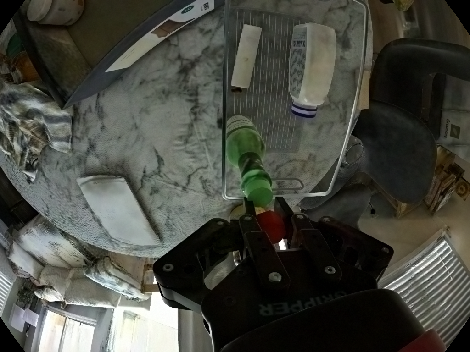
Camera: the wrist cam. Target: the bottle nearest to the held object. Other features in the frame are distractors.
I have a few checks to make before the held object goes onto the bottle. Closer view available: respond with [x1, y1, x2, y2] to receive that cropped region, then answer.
[210, 180, 310, 280]
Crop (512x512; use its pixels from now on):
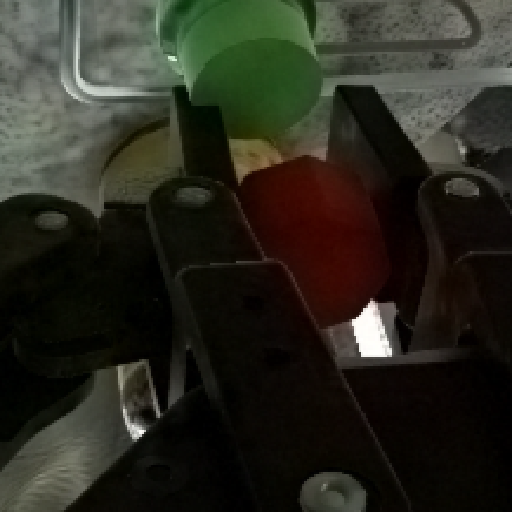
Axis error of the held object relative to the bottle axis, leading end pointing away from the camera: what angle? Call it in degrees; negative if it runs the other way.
12
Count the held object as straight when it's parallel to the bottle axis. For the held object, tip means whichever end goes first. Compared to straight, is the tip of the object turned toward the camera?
No
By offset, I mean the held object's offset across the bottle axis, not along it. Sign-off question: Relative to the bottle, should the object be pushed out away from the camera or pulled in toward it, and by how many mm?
In toward the camera, 9.2 mm
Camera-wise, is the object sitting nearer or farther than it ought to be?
farther
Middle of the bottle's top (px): (257, 91)
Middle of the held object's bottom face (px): (297, 222)
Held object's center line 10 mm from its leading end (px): (308, 264)
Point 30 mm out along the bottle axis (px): (299, 230)
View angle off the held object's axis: 39°
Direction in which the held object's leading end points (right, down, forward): [-0.02, -0.39, 0.92]
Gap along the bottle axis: 21.0 mm
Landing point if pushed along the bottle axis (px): (269, 129)
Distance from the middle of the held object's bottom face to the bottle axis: 9.2 mm
